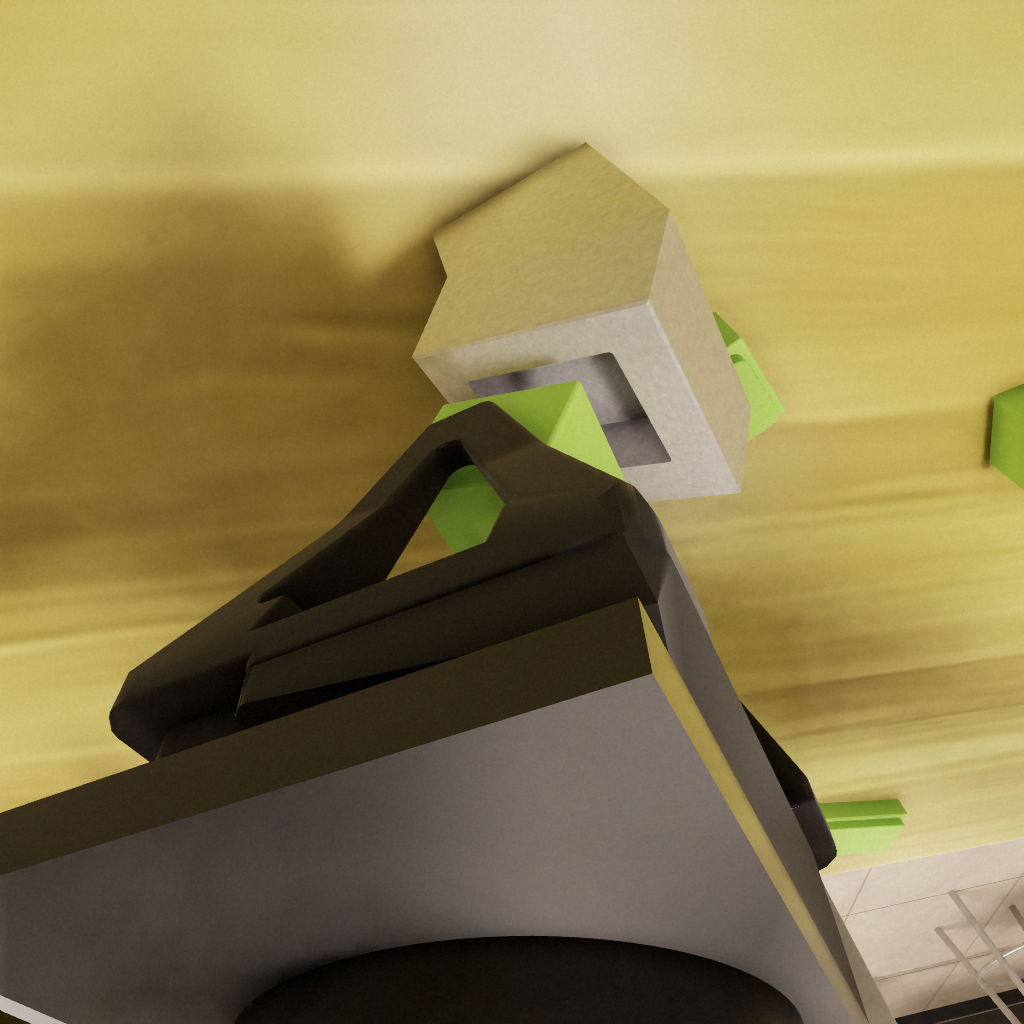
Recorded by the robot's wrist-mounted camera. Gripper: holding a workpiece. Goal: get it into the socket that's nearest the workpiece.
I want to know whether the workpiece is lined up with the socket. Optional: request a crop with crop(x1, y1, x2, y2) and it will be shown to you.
crop(300, 170, 760, 630)
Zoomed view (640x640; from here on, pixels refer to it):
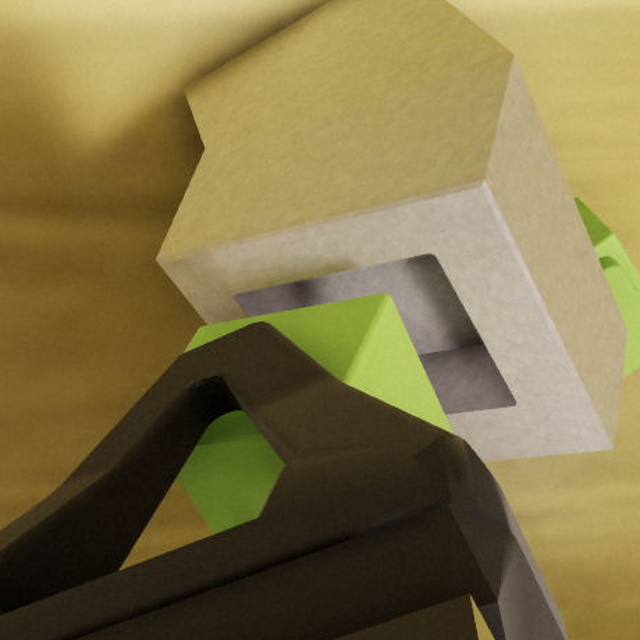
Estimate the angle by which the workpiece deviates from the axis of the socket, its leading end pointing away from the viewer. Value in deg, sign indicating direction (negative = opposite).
8
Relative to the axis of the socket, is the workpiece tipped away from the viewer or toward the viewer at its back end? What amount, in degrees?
toward, 8 degrees
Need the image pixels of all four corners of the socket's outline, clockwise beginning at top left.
[231, 294], [433, 252], [518, 405], [332, 428]
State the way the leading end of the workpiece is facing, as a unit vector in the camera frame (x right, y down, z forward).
[0.34, -0.70, 0.63]
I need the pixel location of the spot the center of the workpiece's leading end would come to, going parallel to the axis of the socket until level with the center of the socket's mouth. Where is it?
[349, 340]
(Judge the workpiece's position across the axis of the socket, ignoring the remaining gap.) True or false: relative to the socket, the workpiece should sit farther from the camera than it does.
True
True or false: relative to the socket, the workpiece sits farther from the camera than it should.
False
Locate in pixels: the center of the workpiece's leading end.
[333, 394]
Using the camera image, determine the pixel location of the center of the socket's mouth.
[376, 351]
